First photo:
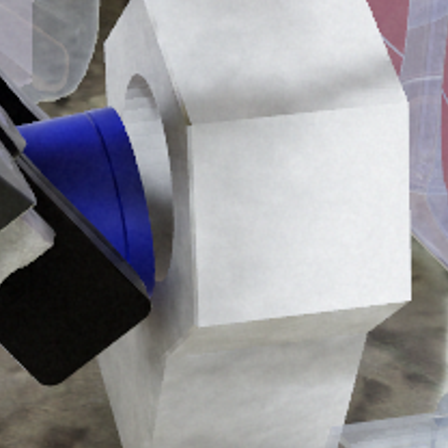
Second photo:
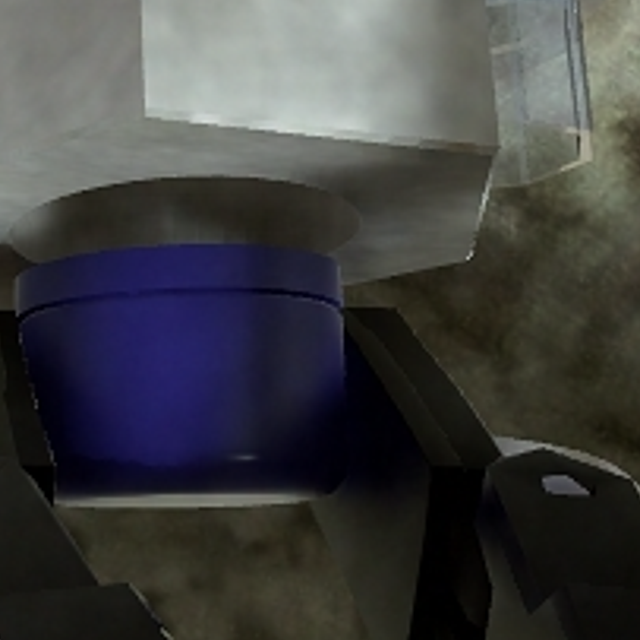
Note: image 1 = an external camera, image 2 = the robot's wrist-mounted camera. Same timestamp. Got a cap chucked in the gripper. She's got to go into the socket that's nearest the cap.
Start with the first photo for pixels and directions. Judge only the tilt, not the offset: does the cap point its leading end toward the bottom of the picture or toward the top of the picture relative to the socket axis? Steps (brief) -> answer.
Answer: Leading end at x=128, y=203
10 mm back along its center line: x=68, y=215
If it were straight, that would be at x=67, y=210
The difference has a component of 5.4 px toward the bottom of the picture
At about 6.26 px/mm, that's 5.4 / 6.26 = 0.9 mm
Its rear end leans asin(0.9 / 10) = 5° that way, so its leading end points toward the top of the picture
So: Up

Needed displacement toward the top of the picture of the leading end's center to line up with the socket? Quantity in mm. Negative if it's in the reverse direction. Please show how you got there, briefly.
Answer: Leading end at x=128, y=203, socket at x=147, y=177
Gap along the axis ≈ 3.1 mm
Pushed straight in, it lands at x=146, y=201
Its miss has a component of 23.0 px toward the bottom of the picture
Scale that way ≈ 6.23 px/mm
Offset = 23.0 / 6.23 = 3.7 mm
So: 3.7

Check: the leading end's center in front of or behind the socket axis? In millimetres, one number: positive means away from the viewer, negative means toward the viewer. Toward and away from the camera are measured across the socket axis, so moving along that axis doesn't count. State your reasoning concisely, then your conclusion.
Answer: The first photo: leading end at x=128, y=203, socket at x=147, y=177
The second photo: leading end at x=174, y=276, socket at x=181, y=233
Let g be the gap along the axis, d the offset away from the first photo's camera, and s the offset downward in the first photo
s ≈ 3.7 mm
In the first photo it looks 3.5 mm out along the axis: 0.98 g + 0.22 d = 3.5
In the second photo it looks -0.9 mm across the axis (right is positive): -0.93 d + 0.37 s = -0.9
Solving: g = 3.0 mm, d = 2.4 mm
So: 2.4

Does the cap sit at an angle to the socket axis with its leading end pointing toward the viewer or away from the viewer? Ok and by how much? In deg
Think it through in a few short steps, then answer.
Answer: If it were straight, the cap would be seen about 78° from end-on
It's seen about 80° from end-on
Its rear end leans 80 - 78 = 2° away from the viewer, so its leading end points toward the viewer
So: Toward, 2°
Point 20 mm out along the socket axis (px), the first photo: x=25, y=191
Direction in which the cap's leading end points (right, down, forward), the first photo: [0.95, -0.20, 0.24]
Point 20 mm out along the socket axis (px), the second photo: x=190, y=438
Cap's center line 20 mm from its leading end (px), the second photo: x=183, y=481
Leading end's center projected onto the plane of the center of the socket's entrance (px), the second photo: x=173, y=247
